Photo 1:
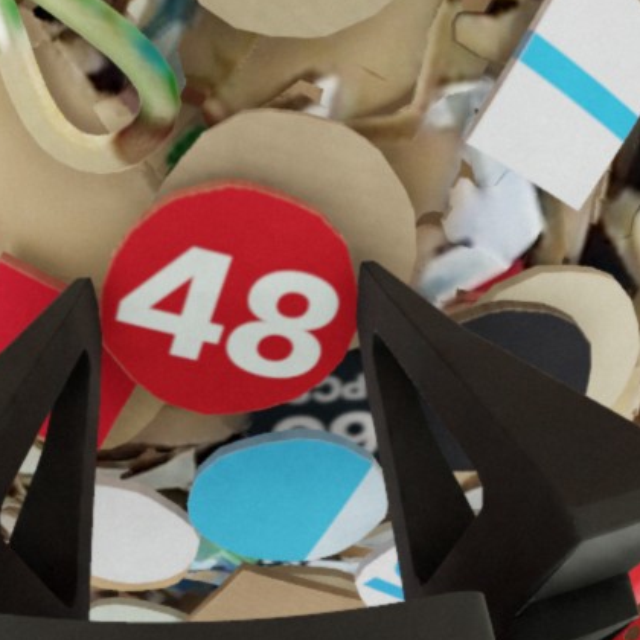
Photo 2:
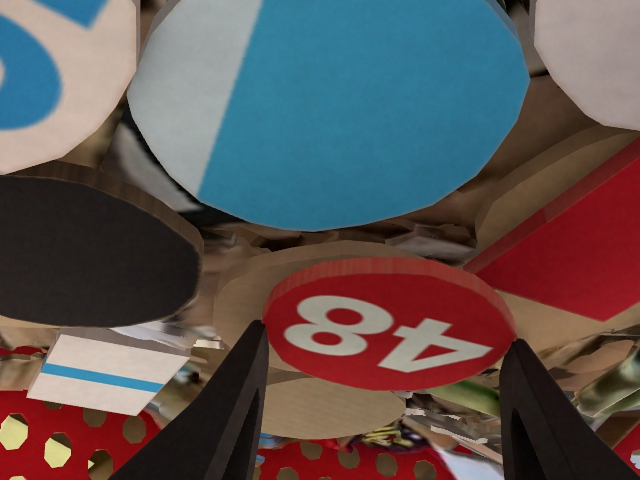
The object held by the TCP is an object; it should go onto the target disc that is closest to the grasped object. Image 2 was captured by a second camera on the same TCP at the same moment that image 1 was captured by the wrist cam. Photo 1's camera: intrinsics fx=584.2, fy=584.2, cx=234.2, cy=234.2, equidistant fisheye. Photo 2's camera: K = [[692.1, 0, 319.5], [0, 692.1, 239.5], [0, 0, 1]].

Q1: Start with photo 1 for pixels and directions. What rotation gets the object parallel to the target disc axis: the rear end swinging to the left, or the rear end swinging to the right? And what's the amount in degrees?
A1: left, 5.9°
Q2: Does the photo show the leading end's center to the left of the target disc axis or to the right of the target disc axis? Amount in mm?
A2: left, 11.4 mm
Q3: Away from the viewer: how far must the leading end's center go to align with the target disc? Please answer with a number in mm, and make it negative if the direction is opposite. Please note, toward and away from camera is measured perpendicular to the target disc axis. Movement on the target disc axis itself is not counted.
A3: -10.4
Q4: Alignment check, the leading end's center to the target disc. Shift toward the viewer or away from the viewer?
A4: toward
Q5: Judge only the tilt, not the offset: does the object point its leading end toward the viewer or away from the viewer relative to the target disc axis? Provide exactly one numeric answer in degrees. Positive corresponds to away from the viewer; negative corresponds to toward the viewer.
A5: -0.4
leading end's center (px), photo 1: (227, 305)
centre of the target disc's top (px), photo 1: (284, 252)
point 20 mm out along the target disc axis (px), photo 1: (286, 300)
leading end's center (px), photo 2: (387, 326)
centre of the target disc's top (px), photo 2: (332, 323)
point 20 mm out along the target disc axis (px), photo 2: (335, 402)
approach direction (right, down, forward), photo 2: [-0.02, -0.82, 0.57]
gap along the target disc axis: 5.9 mm
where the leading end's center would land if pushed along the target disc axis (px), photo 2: (385, 303)
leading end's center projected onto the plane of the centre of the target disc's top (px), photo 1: (229, 291)
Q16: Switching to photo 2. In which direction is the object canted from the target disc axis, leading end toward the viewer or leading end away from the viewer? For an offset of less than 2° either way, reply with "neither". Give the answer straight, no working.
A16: neither
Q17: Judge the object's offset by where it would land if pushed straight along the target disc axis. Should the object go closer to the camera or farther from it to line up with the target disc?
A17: Farther
